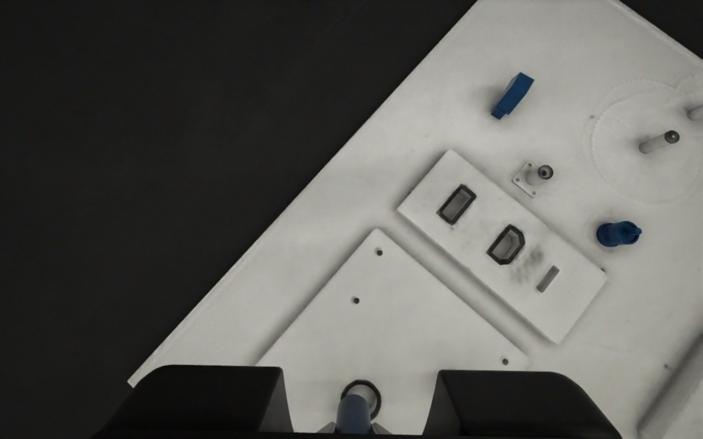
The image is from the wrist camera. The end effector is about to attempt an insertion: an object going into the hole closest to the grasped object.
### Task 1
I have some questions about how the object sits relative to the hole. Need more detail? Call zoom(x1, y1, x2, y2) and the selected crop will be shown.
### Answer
zoom(300, 339, 400, 439)
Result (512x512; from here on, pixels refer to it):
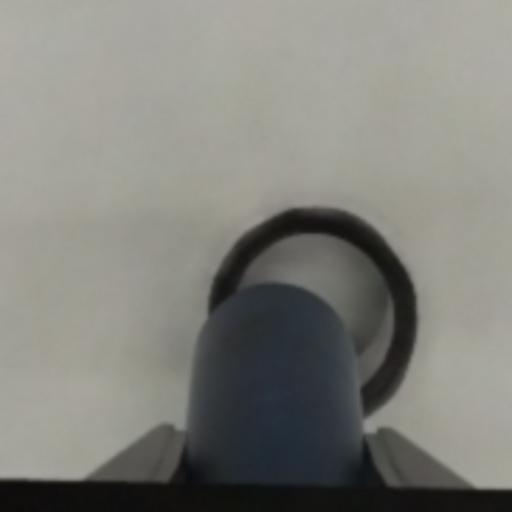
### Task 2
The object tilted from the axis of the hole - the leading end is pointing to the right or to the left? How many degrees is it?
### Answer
right, 1°
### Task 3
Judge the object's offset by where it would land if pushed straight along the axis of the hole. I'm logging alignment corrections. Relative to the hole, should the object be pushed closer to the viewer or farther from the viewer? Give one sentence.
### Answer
It should be pushed farther from the viewer.
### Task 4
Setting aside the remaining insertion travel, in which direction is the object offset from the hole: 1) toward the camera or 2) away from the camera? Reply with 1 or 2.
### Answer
1
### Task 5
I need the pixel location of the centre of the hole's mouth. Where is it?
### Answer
(312, 319)
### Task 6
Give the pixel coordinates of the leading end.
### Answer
(274, 368)
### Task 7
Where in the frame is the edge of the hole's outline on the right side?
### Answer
(394, 315)
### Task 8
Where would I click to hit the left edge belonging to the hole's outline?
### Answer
(230, 324)
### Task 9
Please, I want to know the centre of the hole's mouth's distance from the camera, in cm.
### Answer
20.4 cm
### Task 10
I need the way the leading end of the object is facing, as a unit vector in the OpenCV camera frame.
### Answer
[0.00, 0.13, 0.99]
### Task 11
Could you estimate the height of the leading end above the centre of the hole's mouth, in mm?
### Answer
14 mm
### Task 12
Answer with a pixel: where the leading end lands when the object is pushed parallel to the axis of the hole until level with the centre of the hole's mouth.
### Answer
(273, 312)
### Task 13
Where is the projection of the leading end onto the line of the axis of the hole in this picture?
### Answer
(317, 376)
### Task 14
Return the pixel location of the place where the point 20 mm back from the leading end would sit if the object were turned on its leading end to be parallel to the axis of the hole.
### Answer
(276, 466)
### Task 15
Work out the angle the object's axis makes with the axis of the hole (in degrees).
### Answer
1°
